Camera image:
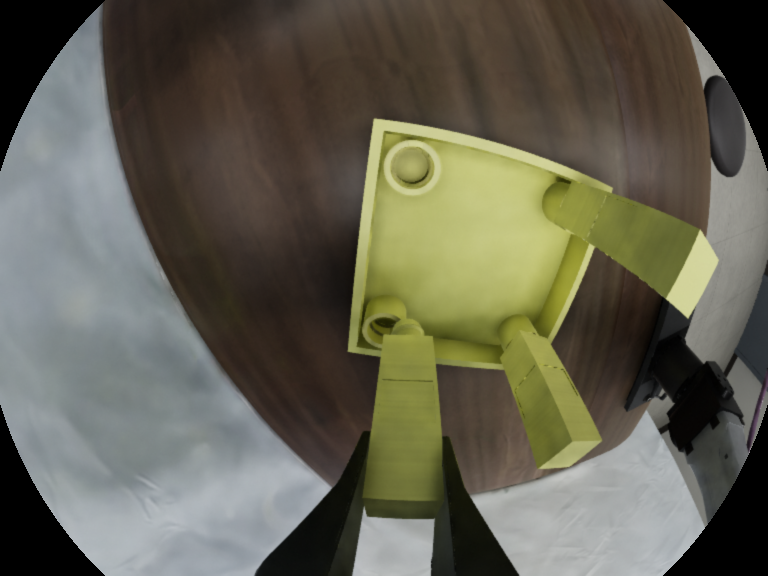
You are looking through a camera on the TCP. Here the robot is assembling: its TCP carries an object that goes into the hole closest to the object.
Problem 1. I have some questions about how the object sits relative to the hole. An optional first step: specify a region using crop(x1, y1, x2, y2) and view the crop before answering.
crop(320, 280, 480, 440)
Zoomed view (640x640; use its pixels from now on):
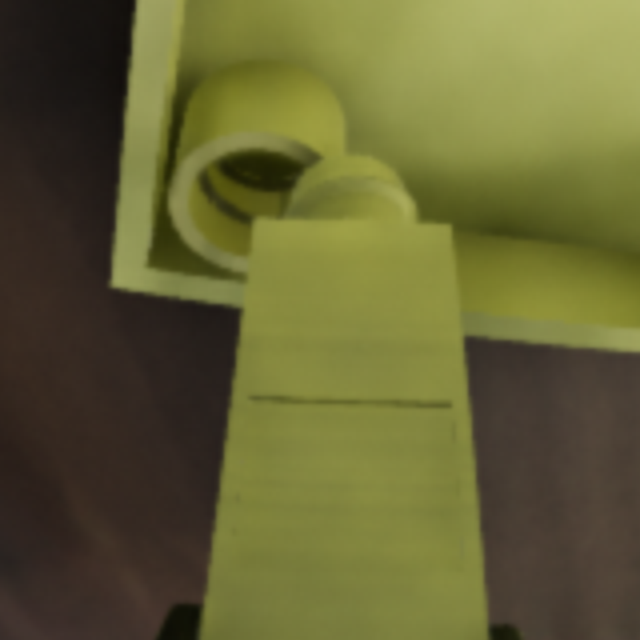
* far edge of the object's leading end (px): [345, 245]
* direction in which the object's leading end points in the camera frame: [0.08, -0.47, 0.88]
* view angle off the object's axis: 37°
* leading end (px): [348, 200]
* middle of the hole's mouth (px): [257, 206]
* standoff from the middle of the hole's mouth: 0.7 mm
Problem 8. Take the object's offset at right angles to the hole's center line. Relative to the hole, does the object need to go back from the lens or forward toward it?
Back from the lens, 2.6 mm.
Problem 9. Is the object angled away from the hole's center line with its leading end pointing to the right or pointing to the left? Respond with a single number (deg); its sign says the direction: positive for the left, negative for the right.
-1
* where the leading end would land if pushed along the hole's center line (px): [348, 197]
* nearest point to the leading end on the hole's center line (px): [256, 208]
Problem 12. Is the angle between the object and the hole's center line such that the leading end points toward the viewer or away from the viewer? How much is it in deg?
0°
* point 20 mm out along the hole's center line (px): [250, 278]
